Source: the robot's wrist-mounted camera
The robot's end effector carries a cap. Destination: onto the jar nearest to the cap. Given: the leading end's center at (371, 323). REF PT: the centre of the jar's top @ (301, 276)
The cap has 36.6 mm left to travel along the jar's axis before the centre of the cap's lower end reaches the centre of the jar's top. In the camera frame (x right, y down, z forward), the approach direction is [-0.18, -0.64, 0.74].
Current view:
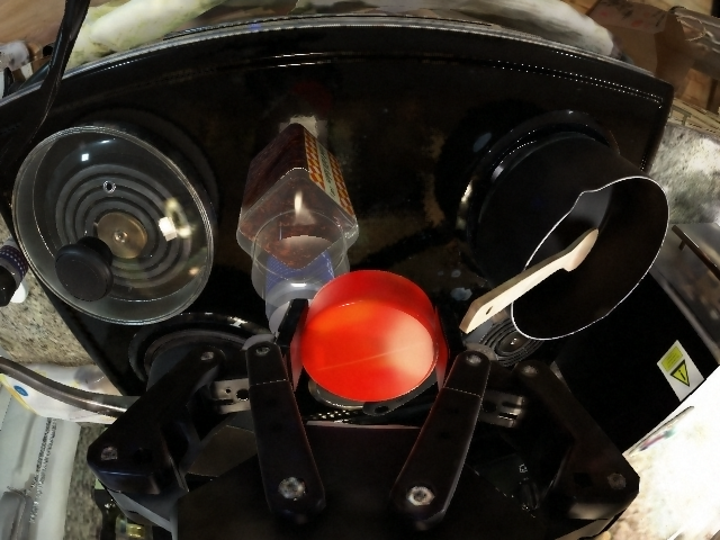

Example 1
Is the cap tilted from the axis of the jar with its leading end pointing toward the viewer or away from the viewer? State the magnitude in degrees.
Away, 14°
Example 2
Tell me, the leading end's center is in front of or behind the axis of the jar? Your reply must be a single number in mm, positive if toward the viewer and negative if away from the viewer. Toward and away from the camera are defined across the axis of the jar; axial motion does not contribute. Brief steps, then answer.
Leading end at (371, 323), jar at (301, 276)
Gap along the axis ≈ 36.6 mm
Pushed straight on, it lands at (356, 270)
Its miss has a component of 4.0 px away from the viewer
Scale that way ≈ 1.47 px/mm
Offset = 4.0 / 1.47 = 2.7 mm
Final answer: -2.7
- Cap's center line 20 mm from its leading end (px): (369, 353)
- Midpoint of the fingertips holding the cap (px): (371, 318)
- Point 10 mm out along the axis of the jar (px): (302, 290)
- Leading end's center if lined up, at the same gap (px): (306, 332)
